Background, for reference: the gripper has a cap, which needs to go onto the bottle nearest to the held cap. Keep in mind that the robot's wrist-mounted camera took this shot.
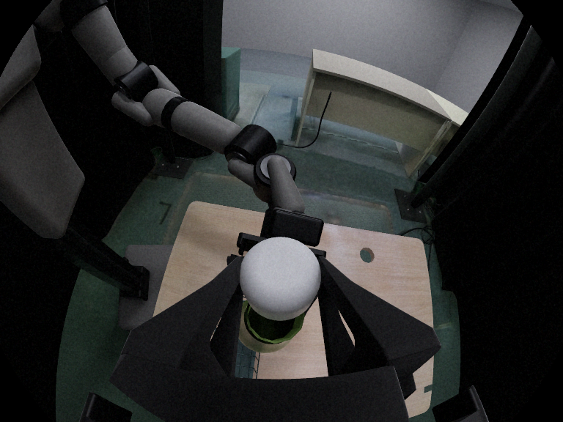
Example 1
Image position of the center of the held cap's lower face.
(280, 285)
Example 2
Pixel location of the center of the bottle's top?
(275, 314)
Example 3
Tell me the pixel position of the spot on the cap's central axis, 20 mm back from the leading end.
(280, 274)
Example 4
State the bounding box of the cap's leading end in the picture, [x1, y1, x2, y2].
[244, 254, 315, 320]
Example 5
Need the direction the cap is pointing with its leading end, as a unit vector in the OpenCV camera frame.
[-0.02, 0.61, 0.79]
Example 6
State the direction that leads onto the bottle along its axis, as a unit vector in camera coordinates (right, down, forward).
[-0.14, 0.54, 0.83]
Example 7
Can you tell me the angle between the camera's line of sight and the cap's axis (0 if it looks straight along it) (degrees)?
18
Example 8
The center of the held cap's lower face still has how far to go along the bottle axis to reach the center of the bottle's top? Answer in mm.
Unclear from nearly end-on: about 1 to 16 mm. A look from the side would help.
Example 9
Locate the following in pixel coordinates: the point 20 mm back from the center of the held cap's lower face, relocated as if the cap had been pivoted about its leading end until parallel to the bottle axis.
(285, 277)
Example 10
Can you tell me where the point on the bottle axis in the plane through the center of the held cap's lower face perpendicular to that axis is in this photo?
(277, 312)
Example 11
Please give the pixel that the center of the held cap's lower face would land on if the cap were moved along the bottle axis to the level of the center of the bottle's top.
(278, 288)
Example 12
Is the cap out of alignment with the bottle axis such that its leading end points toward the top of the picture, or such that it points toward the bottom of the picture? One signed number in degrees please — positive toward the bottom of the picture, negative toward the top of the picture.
5
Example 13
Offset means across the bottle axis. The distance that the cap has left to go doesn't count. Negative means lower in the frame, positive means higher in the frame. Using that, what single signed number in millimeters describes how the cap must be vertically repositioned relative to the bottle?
-16.8 mm
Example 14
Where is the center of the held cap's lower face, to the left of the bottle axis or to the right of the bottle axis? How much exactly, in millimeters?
1.6 mm right
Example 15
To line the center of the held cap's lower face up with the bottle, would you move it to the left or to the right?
left
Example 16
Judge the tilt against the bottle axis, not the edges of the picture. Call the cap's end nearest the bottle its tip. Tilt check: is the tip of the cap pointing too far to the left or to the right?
right
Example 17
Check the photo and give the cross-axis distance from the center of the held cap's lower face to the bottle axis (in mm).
16.8
